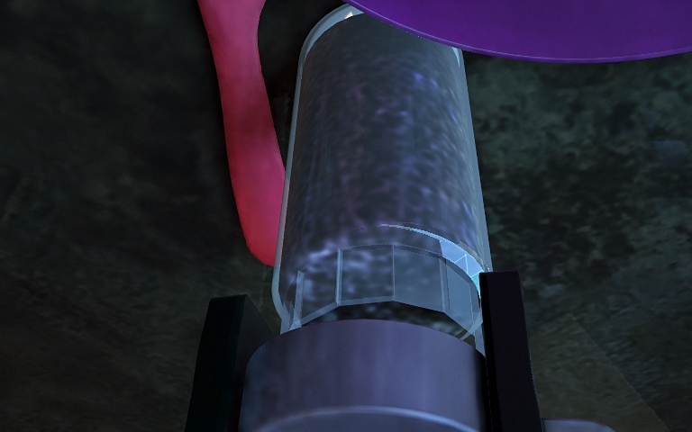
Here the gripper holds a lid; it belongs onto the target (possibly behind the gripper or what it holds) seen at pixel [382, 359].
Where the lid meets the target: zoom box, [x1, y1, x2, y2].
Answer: [170, 2, 600, 432]
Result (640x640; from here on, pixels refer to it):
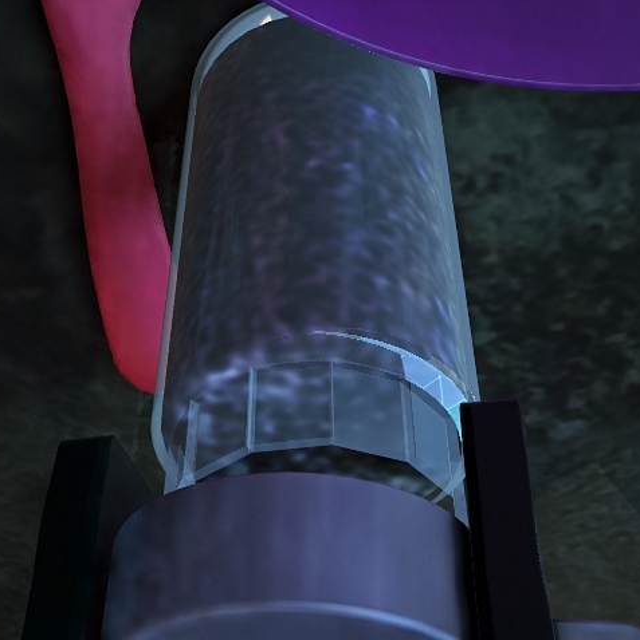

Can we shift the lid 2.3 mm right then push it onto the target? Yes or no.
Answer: No. Tilt the lid's rear end 5° closer to the camera, pivoting on its leading end. Then make that move, and push it straight on.
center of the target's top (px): x=316, y=531
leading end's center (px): x=296, y=565
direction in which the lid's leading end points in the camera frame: [0.04, -0.78, 0.62]
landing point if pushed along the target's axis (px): x=297, y=529
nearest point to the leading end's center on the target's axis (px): x=316, y=567
